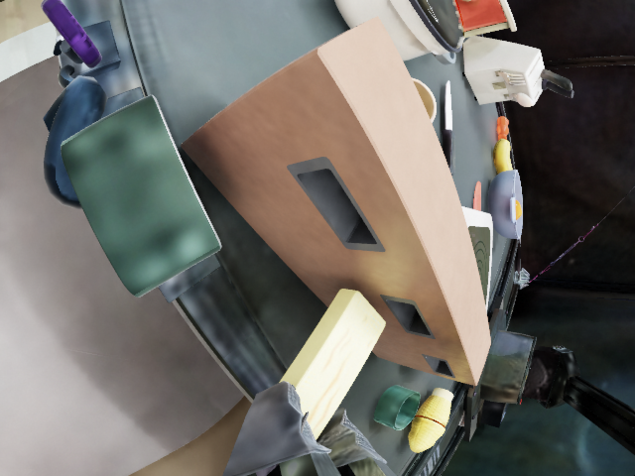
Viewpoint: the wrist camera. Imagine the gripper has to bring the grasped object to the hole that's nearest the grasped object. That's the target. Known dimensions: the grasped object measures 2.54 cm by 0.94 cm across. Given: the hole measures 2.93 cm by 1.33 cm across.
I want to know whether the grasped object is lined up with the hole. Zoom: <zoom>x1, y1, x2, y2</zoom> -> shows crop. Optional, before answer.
<zoom>250, 170, 490, 410</zoom>
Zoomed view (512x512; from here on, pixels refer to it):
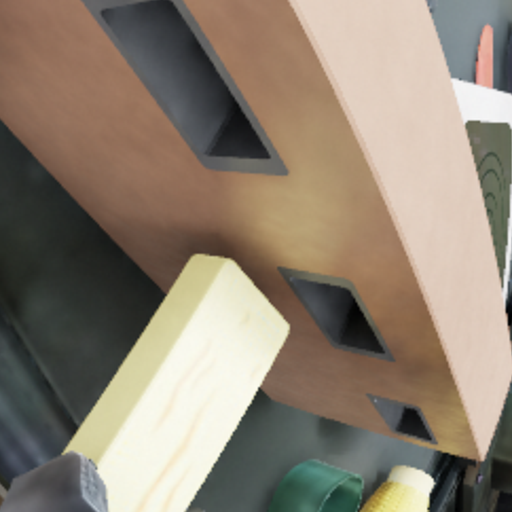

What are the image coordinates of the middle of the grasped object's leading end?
x=245, y=290

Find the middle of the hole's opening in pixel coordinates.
x=340, y=318

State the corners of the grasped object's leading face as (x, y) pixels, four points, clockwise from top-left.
x=194, y=249, x=230, y=254, x=293, y=327, x=258, y=319

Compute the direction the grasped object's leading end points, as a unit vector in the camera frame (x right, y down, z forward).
[0.53, -0.73, 0.43]

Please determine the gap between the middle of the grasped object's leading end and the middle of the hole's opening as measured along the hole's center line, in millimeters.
5.8 mm

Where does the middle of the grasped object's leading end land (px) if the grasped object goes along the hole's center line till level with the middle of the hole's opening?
x=258, y=265

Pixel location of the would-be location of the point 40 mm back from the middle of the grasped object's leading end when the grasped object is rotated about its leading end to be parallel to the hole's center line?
x=141, y=473

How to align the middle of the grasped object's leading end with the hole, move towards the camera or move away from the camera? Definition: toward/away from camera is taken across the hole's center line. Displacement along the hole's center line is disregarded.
away

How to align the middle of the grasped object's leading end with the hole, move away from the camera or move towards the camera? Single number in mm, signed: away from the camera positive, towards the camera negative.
7.6

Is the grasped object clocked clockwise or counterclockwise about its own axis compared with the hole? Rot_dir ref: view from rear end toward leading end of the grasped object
counterclockwise

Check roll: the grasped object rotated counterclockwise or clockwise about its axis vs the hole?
counterclockwise
